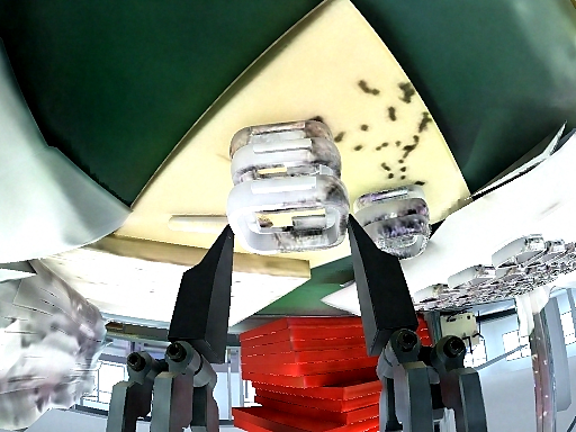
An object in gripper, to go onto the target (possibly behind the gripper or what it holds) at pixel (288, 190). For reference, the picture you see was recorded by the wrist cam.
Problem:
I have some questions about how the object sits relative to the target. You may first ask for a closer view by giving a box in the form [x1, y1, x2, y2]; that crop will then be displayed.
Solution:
[170, 100, 410, 340]
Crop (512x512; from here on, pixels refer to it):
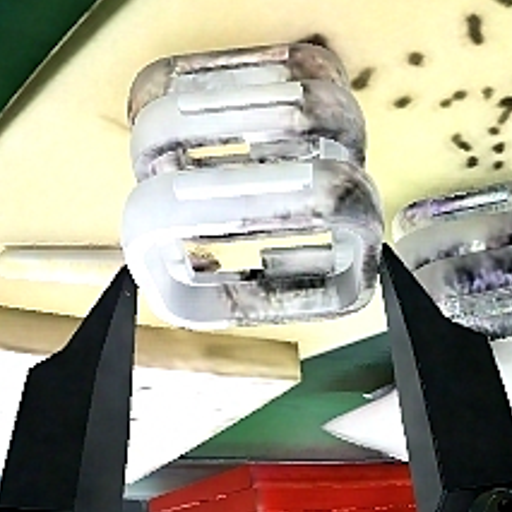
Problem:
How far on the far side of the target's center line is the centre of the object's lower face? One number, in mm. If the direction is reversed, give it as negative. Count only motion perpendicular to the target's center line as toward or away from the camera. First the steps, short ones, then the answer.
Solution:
Leading end at (255, 231), target at (253, 193)
Gap along the axis ≈ 10.2 mm
Pushed straight on, it lands at (253, 190)
Its miss has a component of 2.4 px towards the camera
Scale that way ≈ 2.65 px/mm
Offset = 2.4 / 2.65 = 0.9 mm
So: -0.9
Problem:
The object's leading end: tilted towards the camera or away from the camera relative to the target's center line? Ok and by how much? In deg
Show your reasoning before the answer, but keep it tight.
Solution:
If it were straight, the object would be seen about 59° from end-on
It's seen about 56° from end-on
Its tail end leans 59 - 56 = 3° towards the camera, so its leading end points away from the camera
So: away, 3°
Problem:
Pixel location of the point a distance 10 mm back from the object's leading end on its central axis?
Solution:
(257, 273)
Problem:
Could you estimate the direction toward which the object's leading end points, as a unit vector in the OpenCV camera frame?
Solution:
[-0.03, -0.84, 0.54]
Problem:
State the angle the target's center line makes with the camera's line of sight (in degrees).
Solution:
55°
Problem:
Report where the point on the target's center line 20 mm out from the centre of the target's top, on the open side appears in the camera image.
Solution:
(257, 276)
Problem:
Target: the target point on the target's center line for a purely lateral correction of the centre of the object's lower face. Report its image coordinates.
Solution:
(255, 233)
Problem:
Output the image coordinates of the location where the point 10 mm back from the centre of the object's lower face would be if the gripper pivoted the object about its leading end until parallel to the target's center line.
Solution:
(258, 275)
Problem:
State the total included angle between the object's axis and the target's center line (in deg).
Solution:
3°
